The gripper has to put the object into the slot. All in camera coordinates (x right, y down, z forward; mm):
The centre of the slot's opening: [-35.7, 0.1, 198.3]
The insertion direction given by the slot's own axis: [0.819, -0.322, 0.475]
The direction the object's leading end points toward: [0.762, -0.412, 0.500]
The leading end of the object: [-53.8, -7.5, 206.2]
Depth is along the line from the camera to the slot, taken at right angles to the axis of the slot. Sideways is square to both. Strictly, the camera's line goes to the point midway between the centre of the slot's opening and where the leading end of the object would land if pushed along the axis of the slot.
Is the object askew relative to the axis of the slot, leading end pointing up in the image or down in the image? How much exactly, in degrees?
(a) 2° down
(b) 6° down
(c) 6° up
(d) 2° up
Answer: c
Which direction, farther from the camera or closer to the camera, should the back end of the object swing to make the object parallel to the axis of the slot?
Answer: Farther
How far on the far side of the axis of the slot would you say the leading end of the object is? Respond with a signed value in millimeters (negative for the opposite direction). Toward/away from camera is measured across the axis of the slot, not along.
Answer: 15
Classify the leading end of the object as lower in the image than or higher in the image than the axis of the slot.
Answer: Higher
